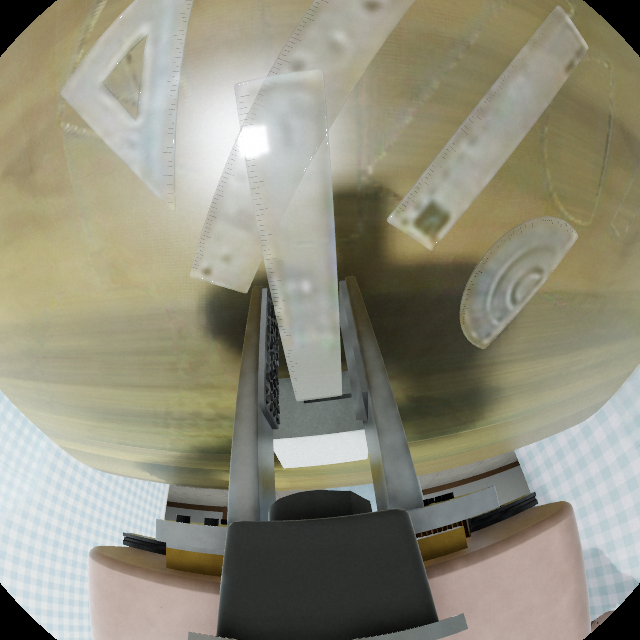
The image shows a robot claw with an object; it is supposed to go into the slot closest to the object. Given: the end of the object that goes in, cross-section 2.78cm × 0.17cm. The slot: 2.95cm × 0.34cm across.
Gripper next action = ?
Move the object 5.1 mm right. Then guide it straight in.
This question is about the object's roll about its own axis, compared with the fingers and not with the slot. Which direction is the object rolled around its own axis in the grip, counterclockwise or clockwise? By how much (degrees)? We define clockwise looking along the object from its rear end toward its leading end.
0.2° counterclockwise
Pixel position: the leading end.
(319, 398)
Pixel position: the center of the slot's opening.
(327, 398)
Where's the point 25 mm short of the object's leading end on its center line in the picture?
(315, 372)
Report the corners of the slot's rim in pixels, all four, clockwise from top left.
(303, 398), (351, 393), (352, 397), (303, 403)
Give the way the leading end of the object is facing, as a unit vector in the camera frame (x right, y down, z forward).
[0.08, 0.76, 0.65]
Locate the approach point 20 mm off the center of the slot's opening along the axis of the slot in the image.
(325, 378)
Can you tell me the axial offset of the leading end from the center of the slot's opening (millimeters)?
1.5
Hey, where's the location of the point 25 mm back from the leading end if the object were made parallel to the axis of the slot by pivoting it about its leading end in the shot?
(314, 372)
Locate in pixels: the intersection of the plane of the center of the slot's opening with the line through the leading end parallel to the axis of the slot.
(319, 399)
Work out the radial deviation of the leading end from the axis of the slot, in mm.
5.1
